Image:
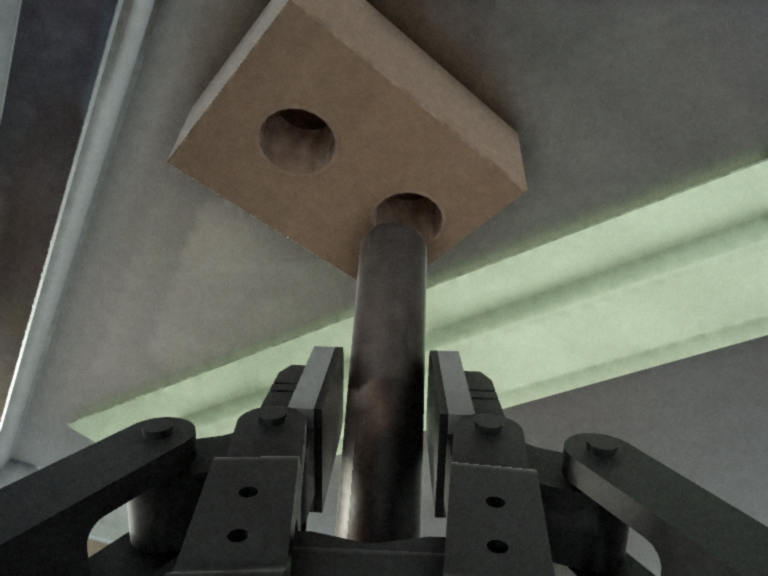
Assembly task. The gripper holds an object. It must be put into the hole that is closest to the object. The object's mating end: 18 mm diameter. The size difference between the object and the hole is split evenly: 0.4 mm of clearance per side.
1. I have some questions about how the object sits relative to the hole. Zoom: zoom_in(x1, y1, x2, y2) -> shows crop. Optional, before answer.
zoom_in(240, 160, 610, 530)
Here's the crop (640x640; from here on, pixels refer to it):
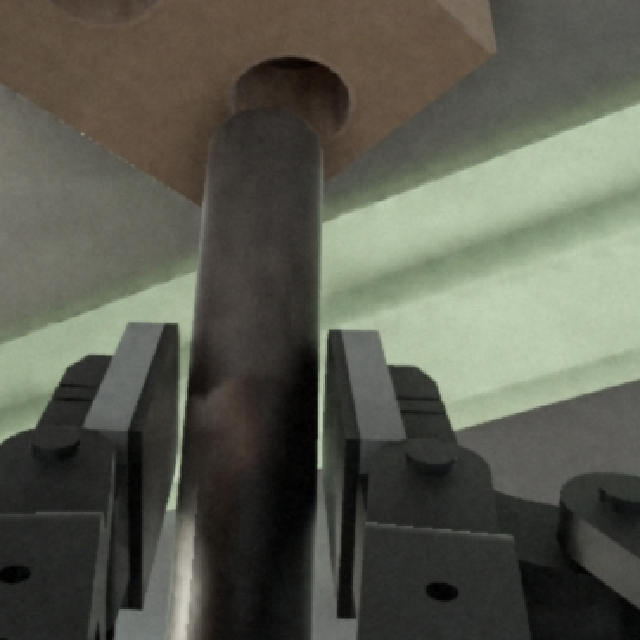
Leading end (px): (266, 134)
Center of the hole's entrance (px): (290, 104)
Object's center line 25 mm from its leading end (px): (258, 279)
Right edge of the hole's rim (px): (350, 107)
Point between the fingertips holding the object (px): (250, 411)
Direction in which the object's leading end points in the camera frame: [0.05, -0.89, 0.46]
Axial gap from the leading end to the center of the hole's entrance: 4.6 mm
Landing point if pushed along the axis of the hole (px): (267, 114)
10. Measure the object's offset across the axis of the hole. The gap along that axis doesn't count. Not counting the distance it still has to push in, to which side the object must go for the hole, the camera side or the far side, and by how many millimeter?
To the camera side, 2.3 mm.
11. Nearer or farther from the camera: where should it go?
nearer
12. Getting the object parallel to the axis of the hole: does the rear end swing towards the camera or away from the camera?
Towards
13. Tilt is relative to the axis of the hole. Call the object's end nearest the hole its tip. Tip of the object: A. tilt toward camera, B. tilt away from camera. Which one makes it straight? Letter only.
B
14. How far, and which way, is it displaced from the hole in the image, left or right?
3.6 mm left
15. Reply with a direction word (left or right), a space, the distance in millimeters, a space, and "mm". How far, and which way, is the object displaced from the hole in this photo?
left 3.6 mm
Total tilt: 16°
